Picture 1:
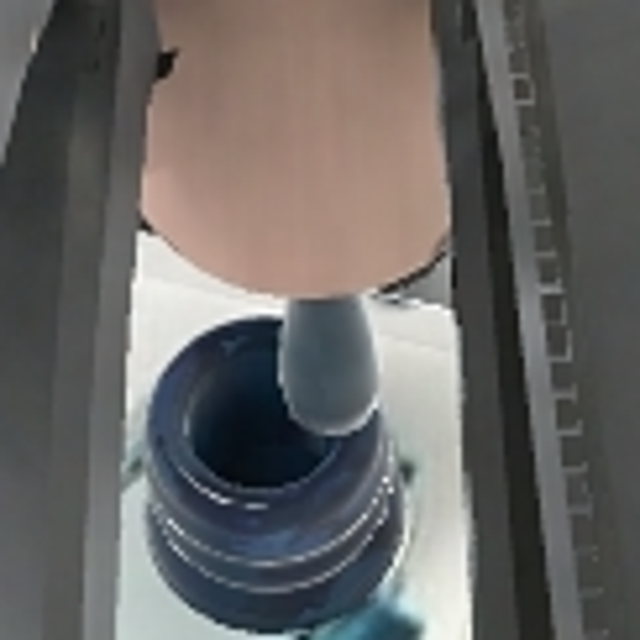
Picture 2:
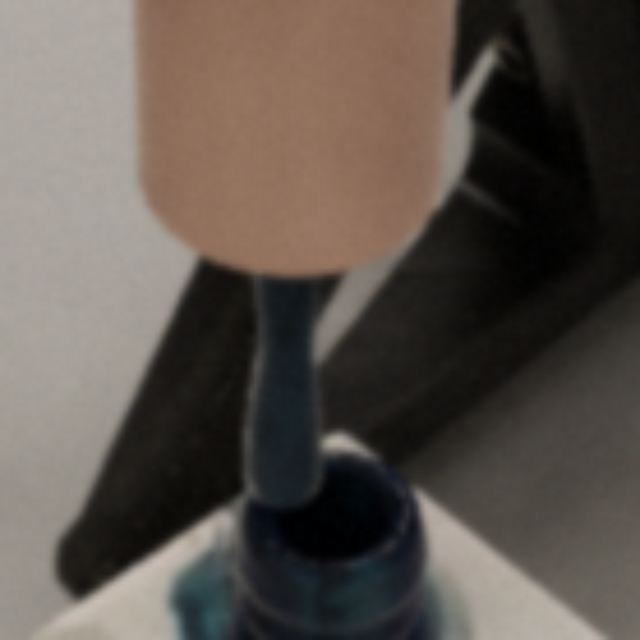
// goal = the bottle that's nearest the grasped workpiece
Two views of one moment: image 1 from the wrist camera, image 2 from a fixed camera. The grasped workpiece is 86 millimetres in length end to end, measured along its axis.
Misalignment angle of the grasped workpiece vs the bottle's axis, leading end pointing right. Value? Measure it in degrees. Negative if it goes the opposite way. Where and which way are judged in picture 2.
-1
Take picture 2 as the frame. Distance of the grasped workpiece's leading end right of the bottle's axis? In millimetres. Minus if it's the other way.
-3.0
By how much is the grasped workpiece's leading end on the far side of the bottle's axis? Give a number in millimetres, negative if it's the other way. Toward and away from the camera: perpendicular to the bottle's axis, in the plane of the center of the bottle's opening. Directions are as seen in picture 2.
-2.3
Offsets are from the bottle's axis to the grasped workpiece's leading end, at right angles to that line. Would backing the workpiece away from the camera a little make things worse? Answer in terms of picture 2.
No
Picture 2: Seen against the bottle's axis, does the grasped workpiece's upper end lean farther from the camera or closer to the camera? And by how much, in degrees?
1° closer
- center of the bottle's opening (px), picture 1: (262, 413)
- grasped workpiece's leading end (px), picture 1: (332, 404)
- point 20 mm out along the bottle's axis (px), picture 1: (239, 223)
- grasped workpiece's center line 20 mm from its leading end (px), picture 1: (316, 195)
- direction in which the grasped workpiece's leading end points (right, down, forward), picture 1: [-0.01, 0.44, 0.90]
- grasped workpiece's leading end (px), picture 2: (282, 492)
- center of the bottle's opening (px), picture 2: (331, 509)
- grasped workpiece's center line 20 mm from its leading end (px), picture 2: (288, 246)
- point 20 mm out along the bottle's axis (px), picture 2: (335, 271)
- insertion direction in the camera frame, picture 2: [0.00, 0.58, 0.81]
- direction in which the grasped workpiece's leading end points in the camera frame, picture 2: [-0.03, 0.57, 0.82]
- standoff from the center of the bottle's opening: 4.1 mm
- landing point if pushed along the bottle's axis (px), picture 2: (283, 536)
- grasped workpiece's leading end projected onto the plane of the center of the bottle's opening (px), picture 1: (335, 439)
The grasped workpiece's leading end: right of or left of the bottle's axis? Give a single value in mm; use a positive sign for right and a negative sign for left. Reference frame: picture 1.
3.4
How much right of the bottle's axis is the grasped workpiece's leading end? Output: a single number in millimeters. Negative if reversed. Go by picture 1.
3.4
